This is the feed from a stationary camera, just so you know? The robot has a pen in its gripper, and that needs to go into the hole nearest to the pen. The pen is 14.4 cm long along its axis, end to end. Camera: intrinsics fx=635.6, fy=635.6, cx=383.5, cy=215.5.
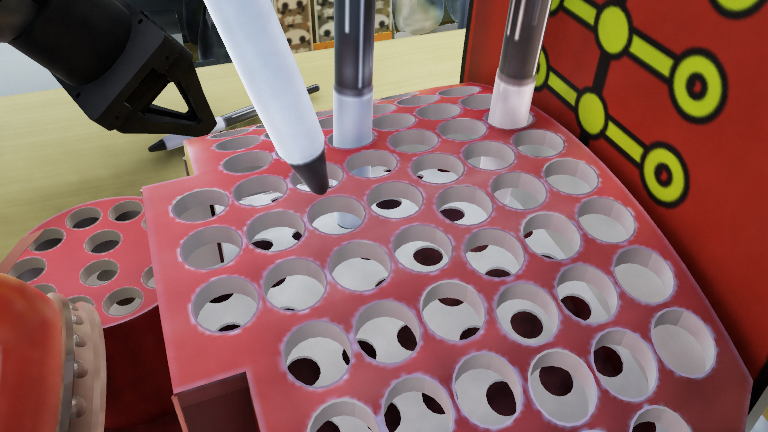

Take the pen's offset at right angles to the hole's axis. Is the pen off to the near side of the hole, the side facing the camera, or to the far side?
near

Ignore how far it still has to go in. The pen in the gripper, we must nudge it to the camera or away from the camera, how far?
Away from the camera, 1 mm.

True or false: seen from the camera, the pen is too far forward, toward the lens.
True

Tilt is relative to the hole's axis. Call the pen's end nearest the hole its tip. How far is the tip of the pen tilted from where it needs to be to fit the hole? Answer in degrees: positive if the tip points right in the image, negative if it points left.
+16°

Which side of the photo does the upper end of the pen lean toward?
The left.

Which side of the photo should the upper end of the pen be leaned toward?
The right.

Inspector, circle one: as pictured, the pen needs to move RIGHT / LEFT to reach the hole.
Right
